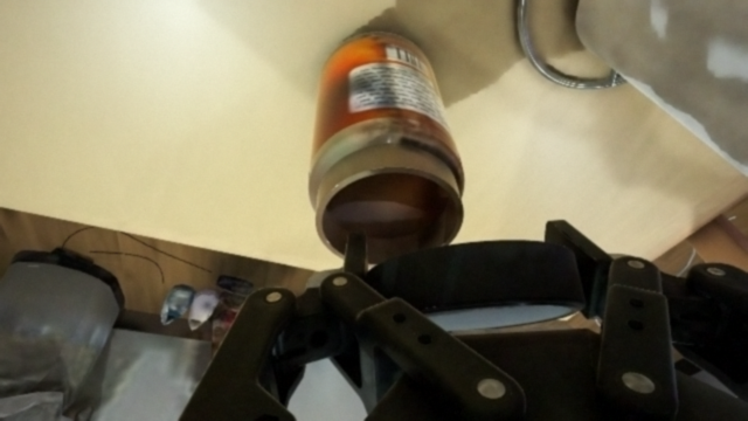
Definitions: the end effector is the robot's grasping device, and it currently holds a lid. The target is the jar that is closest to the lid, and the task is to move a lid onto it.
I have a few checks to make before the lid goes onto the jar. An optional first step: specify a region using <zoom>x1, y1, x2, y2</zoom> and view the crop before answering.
<zoom>240, 0, 660, 420</zoom>
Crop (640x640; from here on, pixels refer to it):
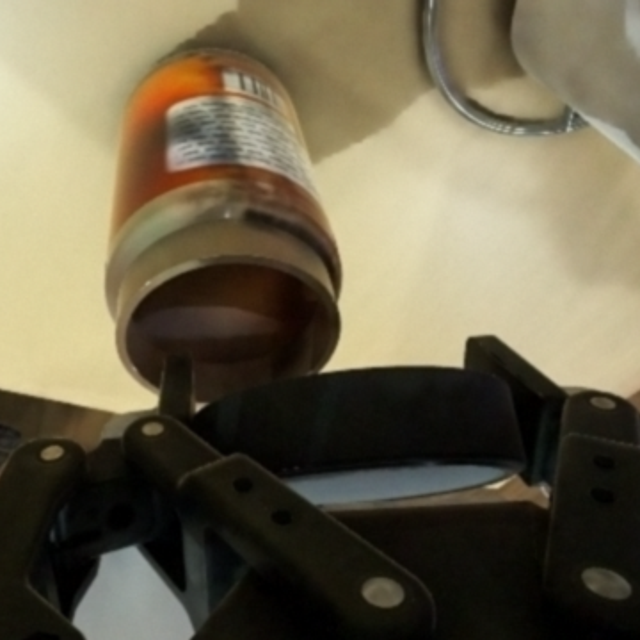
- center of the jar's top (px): (228, 342)
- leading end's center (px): (342, 414)
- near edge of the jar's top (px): (207, 256)
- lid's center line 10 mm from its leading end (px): (348, 456)
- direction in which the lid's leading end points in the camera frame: [-0.06, -0.92, 0.38]
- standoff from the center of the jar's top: 3.50 cm
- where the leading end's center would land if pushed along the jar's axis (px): (317, 312)
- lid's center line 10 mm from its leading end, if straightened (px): (351, 450)
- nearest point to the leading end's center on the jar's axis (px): (238, 444)
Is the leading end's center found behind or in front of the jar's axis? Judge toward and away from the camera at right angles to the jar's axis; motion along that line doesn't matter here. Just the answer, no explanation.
in front
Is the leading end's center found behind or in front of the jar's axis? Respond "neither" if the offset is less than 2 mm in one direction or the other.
in front
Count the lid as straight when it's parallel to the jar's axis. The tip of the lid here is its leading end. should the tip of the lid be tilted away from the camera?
yes
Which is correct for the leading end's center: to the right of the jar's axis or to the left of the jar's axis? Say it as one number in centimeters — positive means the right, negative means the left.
2.65
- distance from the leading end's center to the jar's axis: 2.73 cm
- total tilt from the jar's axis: 22°
